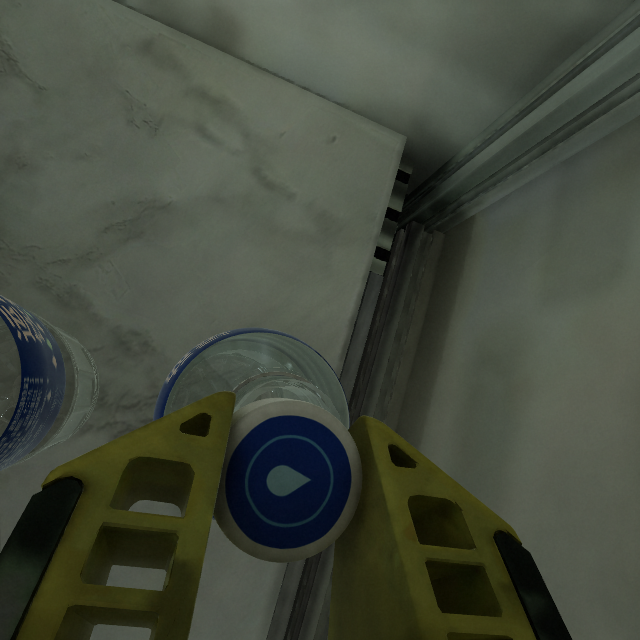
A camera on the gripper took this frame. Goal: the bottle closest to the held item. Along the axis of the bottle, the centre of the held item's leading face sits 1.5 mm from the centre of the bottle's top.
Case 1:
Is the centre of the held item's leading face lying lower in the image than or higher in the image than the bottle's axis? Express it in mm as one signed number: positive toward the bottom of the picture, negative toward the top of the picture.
6.6

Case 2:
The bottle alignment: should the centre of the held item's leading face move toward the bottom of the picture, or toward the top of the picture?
Up

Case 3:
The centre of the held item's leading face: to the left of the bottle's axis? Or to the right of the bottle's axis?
Left

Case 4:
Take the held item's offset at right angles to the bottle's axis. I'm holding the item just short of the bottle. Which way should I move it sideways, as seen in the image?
Right.
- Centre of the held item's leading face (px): (275, 468)
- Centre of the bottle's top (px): (288, 437)
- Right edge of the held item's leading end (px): (342, 466)
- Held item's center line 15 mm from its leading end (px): (289, 480)
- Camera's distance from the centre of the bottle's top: 11.5 cm
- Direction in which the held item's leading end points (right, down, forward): [-0.26, 0.14, 0.95]
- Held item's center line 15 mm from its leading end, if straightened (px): (290, 480)
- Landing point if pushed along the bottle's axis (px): (274, 467)
